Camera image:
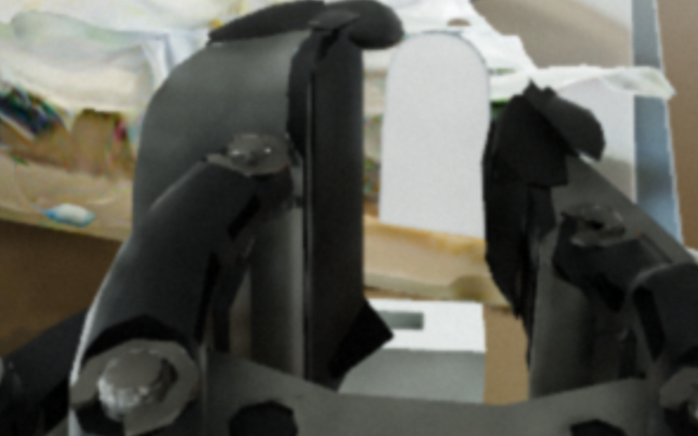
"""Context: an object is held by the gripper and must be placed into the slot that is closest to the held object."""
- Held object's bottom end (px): (432, 229)
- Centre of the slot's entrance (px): (365, 319)
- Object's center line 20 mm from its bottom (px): (436, 125)
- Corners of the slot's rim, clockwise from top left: (308, 307), (424, 311), (424, 330), (305, 326)
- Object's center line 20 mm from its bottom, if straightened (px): (435, 127)
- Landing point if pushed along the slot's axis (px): (428, 353)
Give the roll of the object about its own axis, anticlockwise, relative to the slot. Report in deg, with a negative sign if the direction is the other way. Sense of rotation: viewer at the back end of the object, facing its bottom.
-12
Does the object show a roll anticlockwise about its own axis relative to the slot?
No
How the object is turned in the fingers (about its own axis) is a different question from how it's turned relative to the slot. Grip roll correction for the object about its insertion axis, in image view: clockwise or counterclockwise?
counterclockwise
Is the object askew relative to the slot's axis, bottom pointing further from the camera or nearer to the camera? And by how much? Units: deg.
3 deg nearer
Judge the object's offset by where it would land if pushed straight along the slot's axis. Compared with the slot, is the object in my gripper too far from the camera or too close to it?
It's too close to the camera.
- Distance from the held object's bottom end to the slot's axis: 15.2 mm
